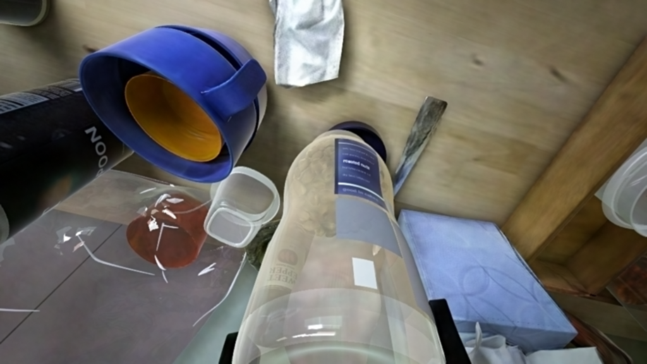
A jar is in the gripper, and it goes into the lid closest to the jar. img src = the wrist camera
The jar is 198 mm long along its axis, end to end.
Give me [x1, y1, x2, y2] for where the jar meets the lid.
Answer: [160, 44, 480, 364]
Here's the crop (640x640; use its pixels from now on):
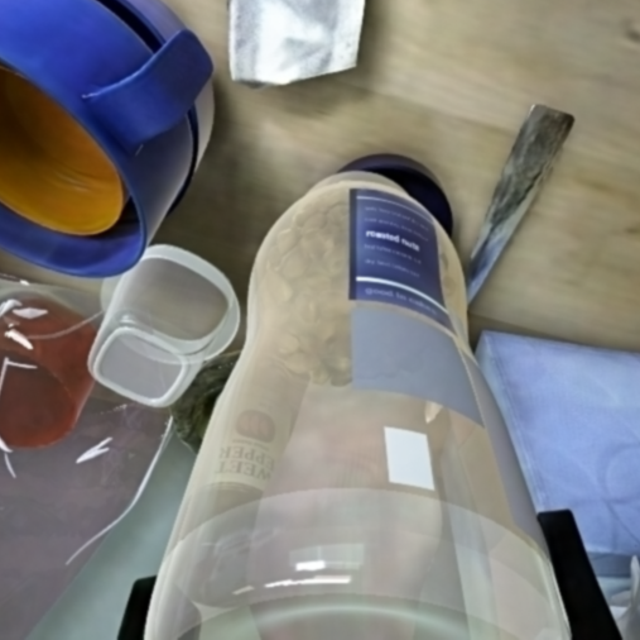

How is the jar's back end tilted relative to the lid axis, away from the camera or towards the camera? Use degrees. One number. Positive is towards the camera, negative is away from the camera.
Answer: 0.1

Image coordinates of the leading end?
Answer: (356, 231)

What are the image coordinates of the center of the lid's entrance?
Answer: (383, 229)

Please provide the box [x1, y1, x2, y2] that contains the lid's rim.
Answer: [319, 168, 448, 284]

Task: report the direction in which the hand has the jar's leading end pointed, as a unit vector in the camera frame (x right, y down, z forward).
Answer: [0.04, -0.51, 0.86]

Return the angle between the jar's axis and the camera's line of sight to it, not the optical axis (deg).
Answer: 26.3

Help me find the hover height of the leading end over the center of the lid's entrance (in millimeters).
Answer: 2.3

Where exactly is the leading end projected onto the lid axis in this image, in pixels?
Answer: (383, 232)

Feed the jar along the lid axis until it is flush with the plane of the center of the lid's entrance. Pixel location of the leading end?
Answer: (356, 229)
